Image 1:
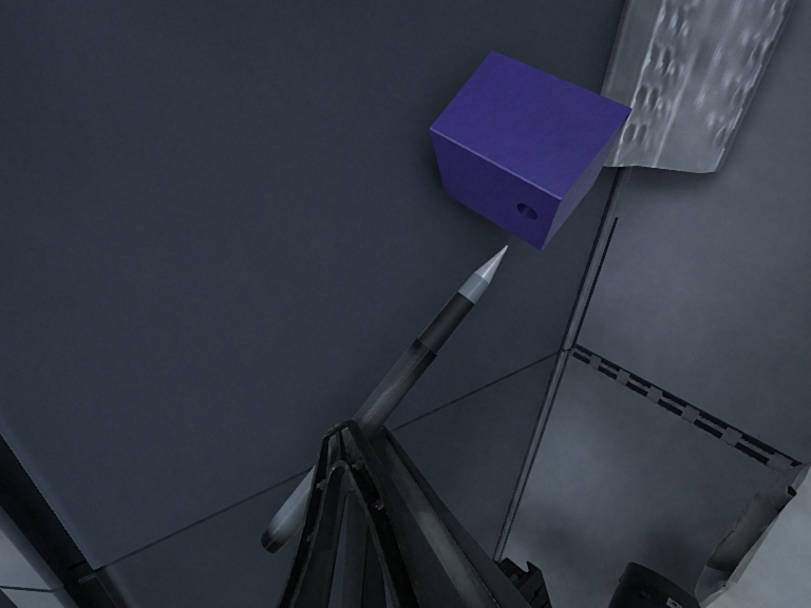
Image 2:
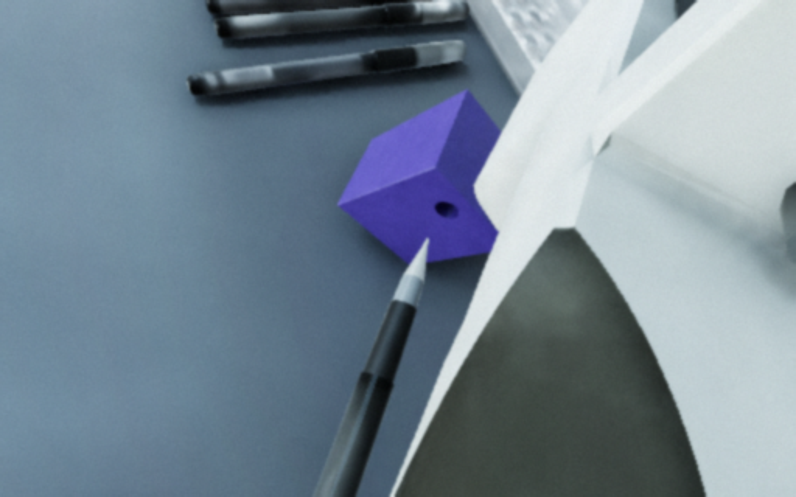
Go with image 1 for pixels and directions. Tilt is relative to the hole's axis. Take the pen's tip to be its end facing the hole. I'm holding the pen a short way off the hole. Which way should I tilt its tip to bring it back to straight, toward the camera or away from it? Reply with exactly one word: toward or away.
away
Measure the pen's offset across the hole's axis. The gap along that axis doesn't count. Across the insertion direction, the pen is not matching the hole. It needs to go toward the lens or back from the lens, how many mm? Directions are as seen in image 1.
Back from the lens, 6 mm.
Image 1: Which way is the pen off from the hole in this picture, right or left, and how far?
Right, 2 mm
